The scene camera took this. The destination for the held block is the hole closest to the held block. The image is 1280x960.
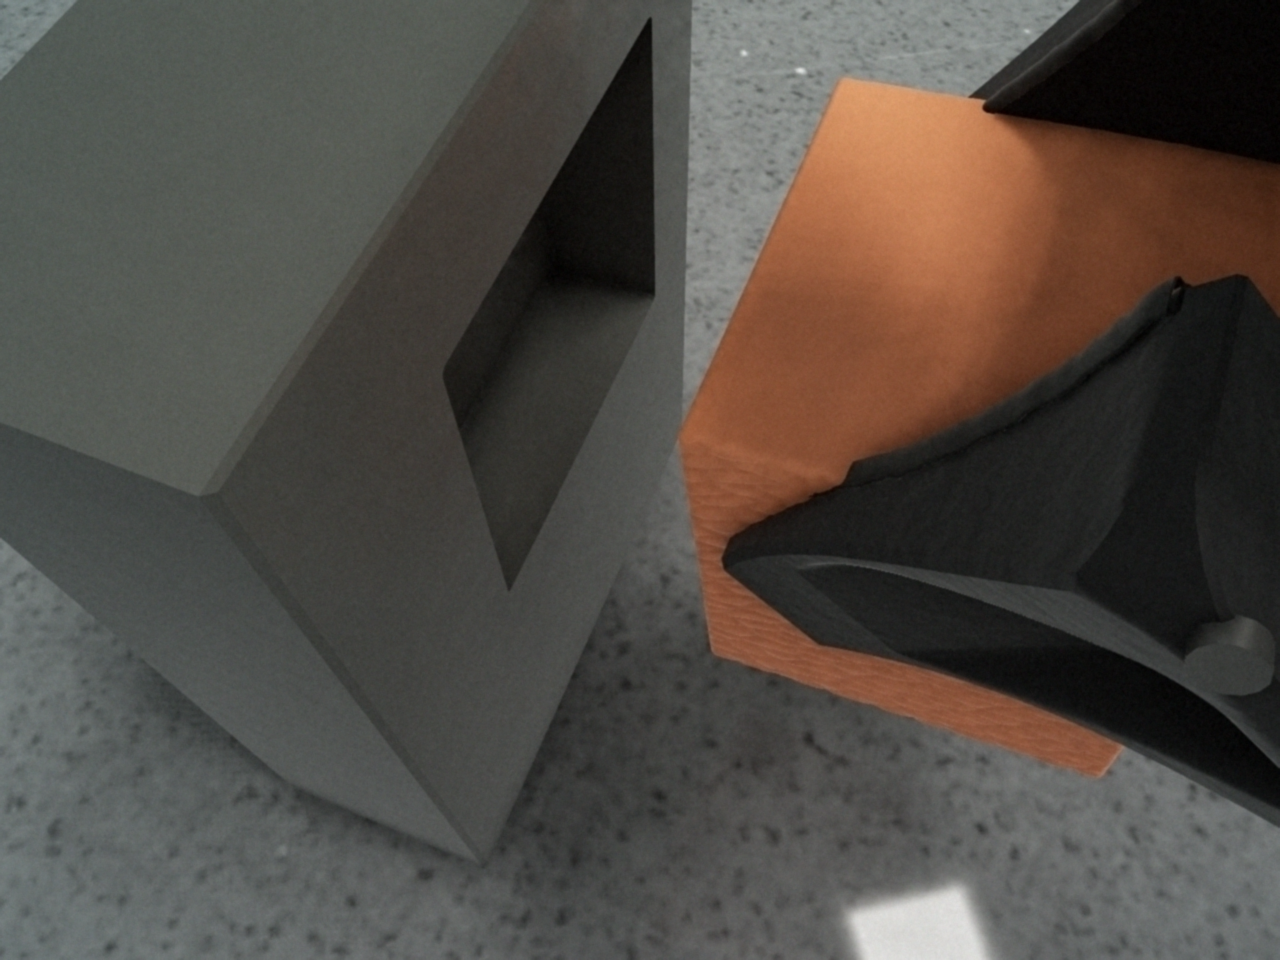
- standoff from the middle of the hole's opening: 30.8 mm
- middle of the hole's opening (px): (574, 325)

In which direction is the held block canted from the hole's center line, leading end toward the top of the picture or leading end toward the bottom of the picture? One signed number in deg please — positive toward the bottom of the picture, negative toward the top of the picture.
4

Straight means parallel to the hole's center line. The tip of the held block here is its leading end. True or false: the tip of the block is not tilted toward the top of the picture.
True
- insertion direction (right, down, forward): [-0.93, -0.32, 0.20]
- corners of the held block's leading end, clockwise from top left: (839, 72), (827, 351), (709, 655), (673, 437)

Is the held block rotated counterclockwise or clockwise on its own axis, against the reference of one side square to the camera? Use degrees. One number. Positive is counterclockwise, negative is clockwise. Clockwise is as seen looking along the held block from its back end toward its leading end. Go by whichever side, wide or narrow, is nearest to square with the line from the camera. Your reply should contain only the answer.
-35
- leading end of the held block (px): (769, 383)
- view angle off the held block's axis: 78°

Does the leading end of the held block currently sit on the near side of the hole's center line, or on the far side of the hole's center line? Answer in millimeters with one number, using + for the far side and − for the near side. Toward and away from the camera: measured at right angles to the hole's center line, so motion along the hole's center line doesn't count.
-0.3

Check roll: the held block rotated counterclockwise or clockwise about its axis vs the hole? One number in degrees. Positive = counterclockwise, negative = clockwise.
-1
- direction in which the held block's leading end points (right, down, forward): [-0.92, -0.26, 0.29]
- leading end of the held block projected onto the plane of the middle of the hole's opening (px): (575, 322)

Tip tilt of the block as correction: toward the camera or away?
As correction, the tip should be tilted 5° toward the camera.

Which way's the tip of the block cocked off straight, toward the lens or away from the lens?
Away
